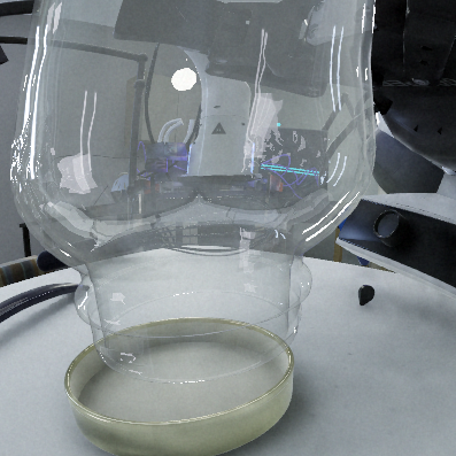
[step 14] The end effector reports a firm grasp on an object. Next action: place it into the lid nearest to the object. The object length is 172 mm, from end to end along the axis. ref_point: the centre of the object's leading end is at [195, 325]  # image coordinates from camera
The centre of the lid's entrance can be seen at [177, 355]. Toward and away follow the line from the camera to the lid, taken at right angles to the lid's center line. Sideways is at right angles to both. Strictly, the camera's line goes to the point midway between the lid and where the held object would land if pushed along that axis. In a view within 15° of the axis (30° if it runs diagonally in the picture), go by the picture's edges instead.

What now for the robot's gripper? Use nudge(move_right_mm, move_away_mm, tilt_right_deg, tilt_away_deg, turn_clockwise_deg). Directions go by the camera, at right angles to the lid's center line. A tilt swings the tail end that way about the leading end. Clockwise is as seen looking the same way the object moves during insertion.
nudge(-6.0, -4.6, 2, 6, 0)
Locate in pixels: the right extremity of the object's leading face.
[293, 316]
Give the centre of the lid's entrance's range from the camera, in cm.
9.9 cm
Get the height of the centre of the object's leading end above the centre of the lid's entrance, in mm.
6.6 mm
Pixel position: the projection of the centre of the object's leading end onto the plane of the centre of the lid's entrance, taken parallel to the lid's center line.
[197, 346]
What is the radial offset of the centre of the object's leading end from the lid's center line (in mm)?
7.6 mm
